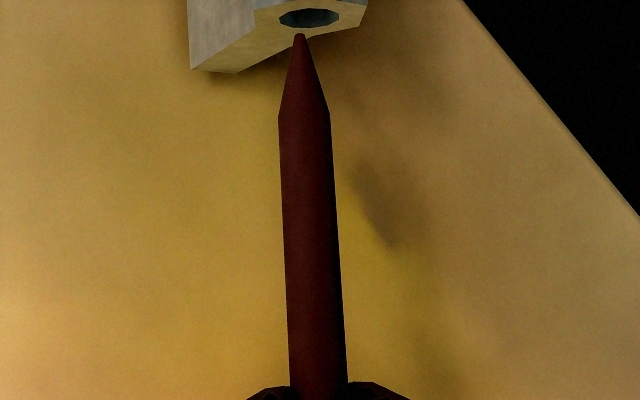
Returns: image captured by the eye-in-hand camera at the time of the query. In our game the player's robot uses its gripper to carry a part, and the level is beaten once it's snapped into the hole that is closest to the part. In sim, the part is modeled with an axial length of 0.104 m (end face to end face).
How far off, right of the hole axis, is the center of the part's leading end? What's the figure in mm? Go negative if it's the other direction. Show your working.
Leading end at (299, 35), hole at (309, 18)
Gap along the axis ≈ 4.7 mm
Pushed straight in, it lands at (298, 11)
Its miss has a component of 10.5 px left
Scale that way ≈ 5.13 px/mm
Offset = 10.5 / 5.13 = 2.0 mm
Answer: -2.0

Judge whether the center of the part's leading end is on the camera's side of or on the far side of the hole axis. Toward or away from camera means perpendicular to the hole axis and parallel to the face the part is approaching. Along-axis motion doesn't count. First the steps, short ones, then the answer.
Leading end at (299, 35), hole at (309, 18)
Gap along the axis ≈ 4.7 mm
Pushed straight in, it lands at (298, 11)
Its miss has a component of 7.8 px towards the camera
Scale that way ≈ 1.69 px/mm
Offset = 7.8 / 1.69 = 4.6 mm
Answer: camera's side

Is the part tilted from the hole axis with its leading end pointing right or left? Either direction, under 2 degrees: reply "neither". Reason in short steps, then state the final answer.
Leading end at (299, 35)
50 mm back along its center line: (314, 298)
If it were straight, that would be at (315, 298)
The difference has a component of 0.5 px left
At about 5.57 px/mm, that's 0.5 / 5.57 = 0.1 mm
Its back end leans asin(0.1 / 50) = 0° that way
Answer: neither

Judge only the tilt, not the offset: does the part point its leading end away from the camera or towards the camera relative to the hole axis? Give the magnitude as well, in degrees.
12 degrees away

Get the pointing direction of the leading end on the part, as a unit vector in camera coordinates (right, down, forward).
[-0.06, -0.97, 0.25]

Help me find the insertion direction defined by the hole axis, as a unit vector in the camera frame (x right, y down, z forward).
[-0.06, -1.00, 0.04]

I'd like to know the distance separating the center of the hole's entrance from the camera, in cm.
13.2 cm
